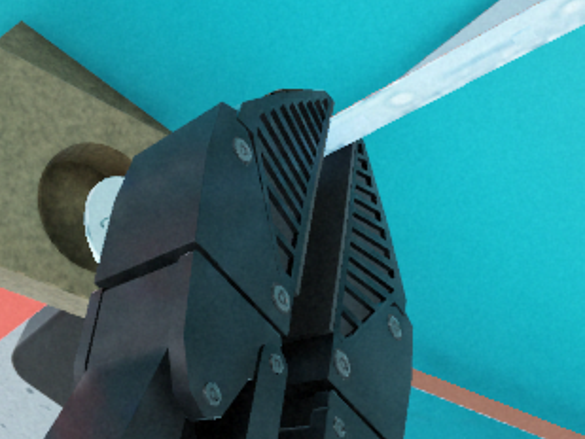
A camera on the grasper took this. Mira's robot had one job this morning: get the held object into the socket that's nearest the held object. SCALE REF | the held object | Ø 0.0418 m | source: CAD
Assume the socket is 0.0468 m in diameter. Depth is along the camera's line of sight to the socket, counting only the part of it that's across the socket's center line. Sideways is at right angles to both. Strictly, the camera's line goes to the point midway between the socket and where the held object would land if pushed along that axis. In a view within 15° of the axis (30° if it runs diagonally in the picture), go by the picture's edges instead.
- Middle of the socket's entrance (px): [101, 206]
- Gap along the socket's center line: 9.2 mm
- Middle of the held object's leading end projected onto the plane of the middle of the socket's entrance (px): [117, 244]
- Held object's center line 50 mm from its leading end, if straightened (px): [233, 190]
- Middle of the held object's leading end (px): [131, 237]
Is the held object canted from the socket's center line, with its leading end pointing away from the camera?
No
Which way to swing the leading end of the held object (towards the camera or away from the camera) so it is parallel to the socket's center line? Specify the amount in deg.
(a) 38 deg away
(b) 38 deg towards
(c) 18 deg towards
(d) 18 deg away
d
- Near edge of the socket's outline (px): [46, 233]
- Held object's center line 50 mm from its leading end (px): [263, 174]
